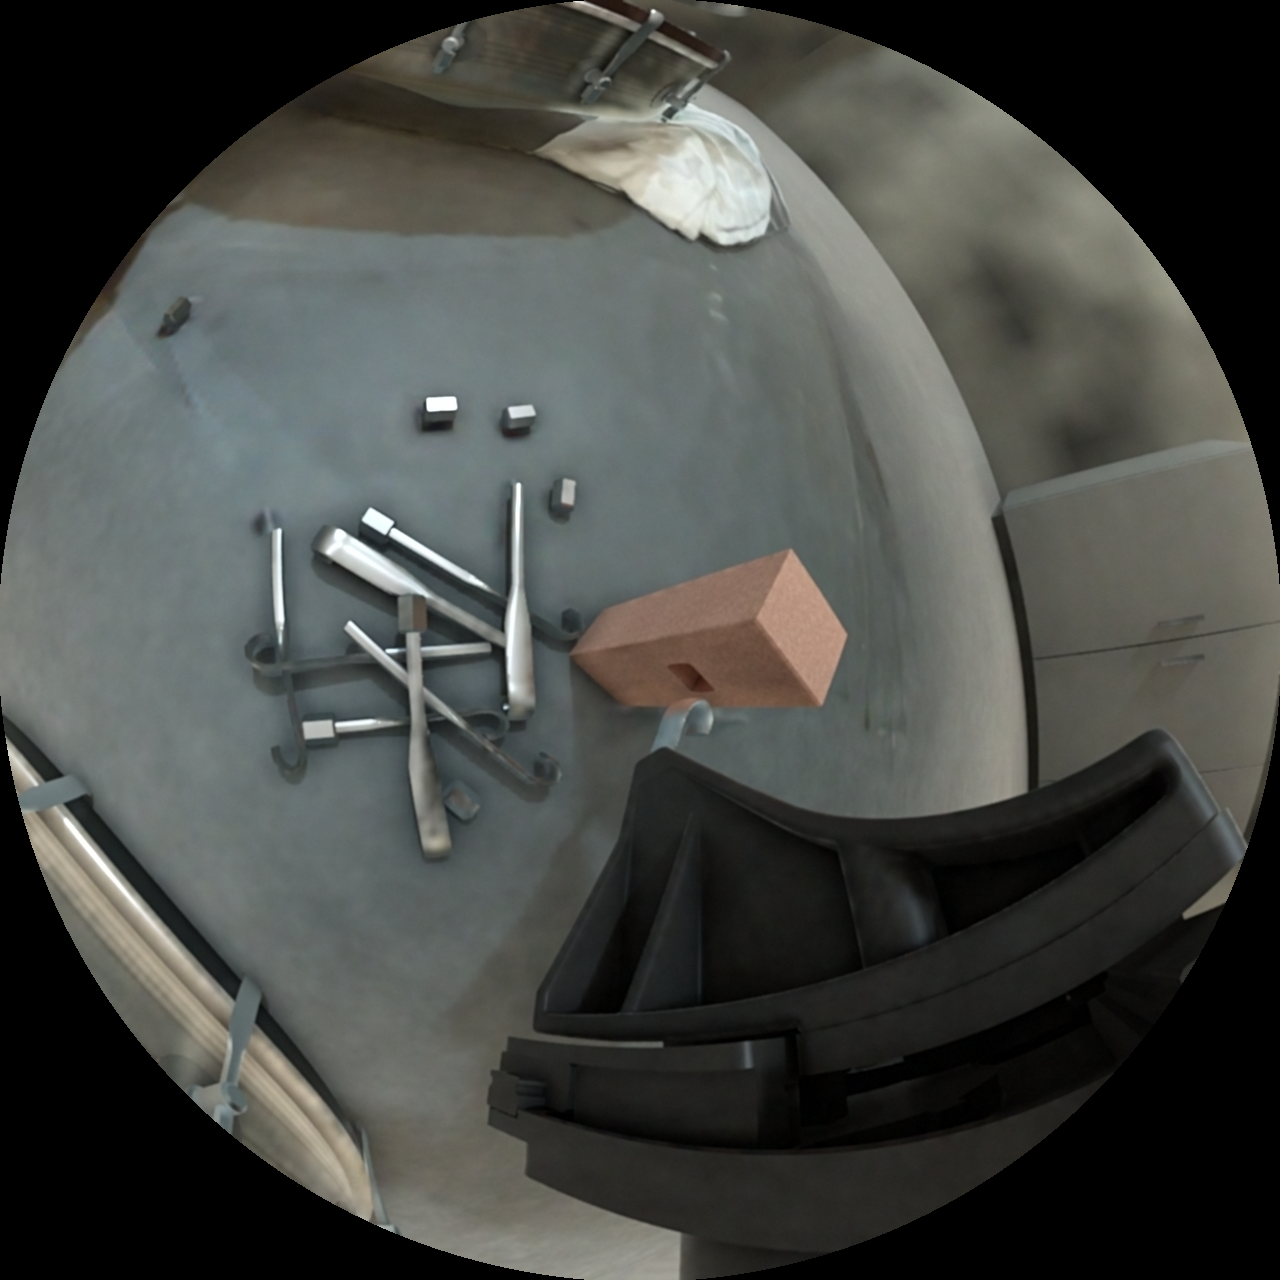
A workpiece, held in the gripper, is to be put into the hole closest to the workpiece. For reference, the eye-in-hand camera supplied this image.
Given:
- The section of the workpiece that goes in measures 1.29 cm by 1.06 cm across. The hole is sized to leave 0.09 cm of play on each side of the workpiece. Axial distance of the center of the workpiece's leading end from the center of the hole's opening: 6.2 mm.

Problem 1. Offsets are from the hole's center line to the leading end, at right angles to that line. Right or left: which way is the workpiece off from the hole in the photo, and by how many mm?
Right, 5.2 mm
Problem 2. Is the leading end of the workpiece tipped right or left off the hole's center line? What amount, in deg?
9° left
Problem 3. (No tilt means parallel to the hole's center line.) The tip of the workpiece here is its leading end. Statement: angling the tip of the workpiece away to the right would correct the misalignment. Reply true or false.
true
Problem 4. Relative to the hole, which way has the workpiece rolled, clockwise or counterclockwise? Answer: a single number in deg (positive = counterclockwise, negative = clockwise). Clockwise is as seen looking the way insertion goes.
1
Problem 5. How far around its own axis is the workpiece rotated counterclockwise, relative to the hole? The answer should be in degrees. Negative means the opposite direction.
1
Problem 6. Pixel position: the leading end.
(696, 700)
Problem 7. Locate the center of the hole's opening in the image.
(690, 678)
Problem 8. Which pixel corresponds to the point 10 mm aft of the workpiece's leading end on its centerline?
(685, 728)
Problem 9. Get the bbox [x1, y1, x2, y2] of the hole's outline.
[664, 662, 717, 692]
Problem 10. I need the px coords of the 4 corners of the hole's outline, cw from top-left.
(664, 664), (689, 662), (717, 691), (691, 692)
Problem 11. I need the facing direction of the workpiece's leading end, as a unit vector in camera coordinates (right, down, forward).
[0.37, -0.80, 0.47]
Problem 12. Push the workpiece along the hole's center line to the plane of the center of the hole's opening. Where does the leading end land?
(704, 685)
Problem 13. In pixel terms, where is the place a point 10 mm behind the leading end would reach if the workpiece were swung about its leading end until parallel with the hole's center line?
(681, 726)
